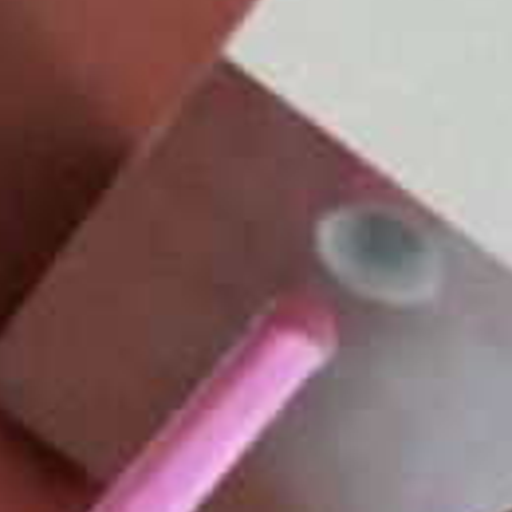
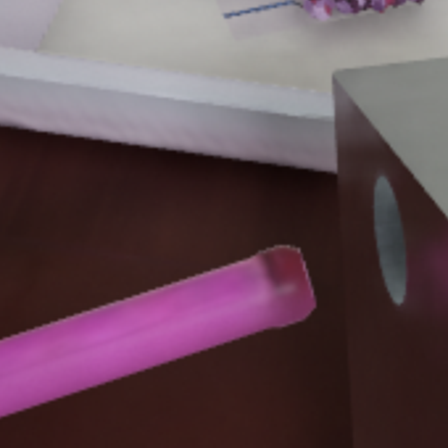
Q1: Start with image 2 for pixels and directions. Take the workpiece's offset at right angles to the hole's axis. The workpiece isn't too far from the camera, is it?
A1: Yes, it is.

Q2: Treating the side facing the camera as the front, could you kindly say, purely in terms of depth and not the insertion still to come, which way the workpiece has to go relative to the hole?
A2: Toward the front

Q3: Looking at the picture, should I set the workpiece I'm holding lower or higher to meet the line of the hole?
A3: higher

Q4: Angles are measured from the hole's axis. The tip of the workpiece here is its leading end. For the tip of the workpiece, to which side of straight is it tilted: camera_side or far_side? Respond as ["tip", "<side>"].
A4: ["tip", "camera_side"]

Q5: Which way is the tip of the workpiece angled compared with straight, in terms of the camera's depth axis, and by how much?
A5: Toward the camera, 11°

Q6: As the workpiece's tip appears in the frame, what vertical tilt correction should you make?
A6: Tip tilted down

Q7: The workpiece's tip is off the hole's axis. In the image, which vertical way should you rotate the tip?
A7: Down

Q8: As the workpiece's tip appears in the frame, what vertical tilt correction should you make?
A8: Tip tilted down
